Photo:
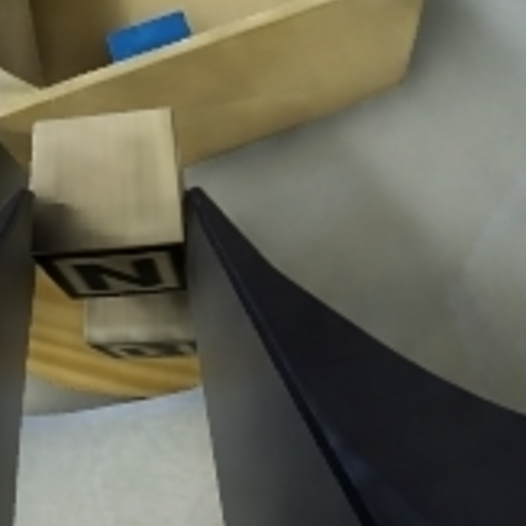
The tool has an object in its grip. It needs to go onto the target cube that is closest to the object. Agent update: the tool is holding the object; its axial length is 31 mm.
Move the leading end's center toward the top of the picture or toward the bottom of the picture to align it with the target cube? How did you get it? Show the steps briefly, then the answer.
Leading end at (128, 237), target cube at (138, 287)
Gap along the axis ≈ 13.3 mm
Pushed straight on, it lands at (141, 252)
Its miss has a component of 34.5 px toward the top of the picture
Scale that way ≈ 3.74 px/mm
Offset = 34.5 / 3.74 = 9.2 mm
So: down
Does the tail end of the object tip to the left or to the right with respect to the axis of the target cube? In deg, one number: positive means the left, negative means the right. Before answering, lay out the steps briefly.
Leading end at (128, 237)
30 mm back along its center line: (105, 178)
If it were straight, that would be at (90, 188)
The difference has a component of 14.0 px to the right
At about 5.01 px/mm, that's 14.0 / 5.01 = 2.8 mm
Its tail end leans asin(2.8 / 30) = 5° that way, so its leading end points to the left
So: -5
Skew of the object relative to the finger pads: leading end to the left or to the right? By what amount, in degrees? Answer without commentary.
right, 9°
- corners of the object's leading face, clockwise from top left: (69, 187), (184, 176), (196, 290), (69, 300)
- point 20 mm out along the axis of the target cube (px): (117, 267)
